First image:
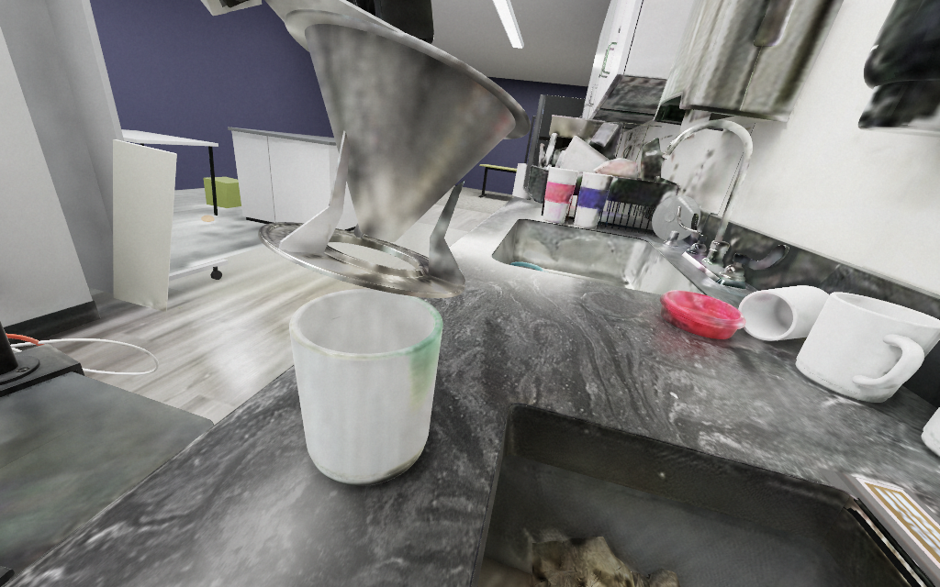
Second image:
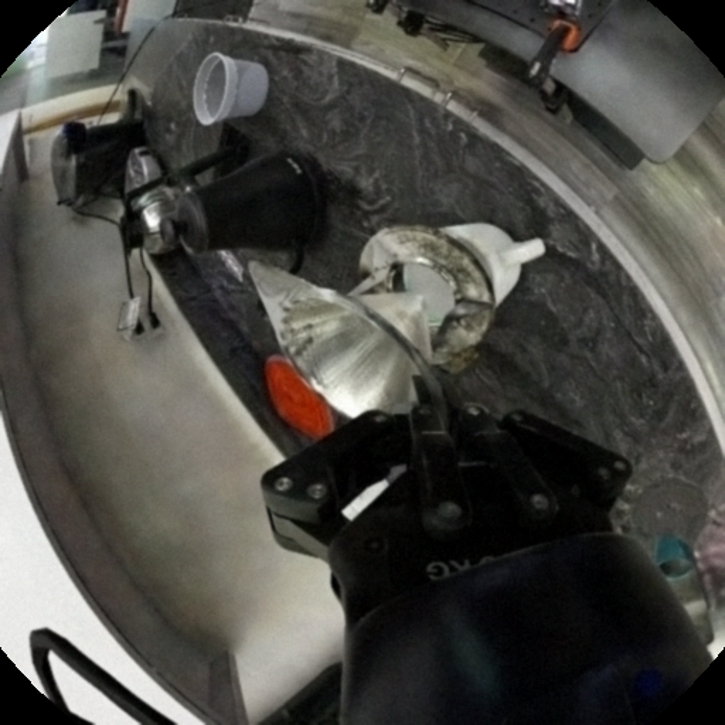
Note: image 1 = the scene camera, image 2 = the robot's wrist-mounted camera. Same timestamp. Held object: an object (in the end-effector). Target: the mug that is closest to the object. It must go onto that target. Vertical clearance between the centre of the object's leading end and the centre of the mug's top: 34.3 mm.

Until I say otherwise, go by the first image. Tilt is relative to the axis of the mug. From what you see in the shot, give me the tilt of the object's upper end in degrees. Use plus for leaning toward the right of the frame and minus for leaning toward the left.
14°
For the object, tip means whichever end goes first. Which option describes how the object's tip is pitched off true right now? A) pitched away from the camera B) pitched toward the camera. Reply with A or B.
B
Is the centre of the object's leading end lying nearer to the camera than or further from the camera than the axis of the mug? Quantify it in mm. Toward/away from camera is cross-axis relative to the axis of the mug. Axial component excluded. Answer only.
1.4 mm nearer
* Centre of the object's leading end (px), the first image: x=371, y=258
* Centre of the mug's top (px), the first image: x=371, y=316
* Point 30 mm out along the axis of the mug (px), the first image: x=371, y=265
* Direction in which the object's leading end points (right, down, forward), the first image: [-0.33, 0.92, 0.24]
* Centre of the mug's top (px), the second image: x=447, y=281
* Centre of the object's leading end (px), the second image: x=423, y=294
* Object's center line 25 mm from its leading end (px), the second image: x=405, y=314
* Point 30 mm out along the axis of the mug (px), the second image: x=428, y=292
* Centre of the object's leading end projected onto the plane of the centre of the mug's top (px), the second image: x=445, y=281
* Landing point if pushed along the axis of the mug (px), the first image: x=371, y=317
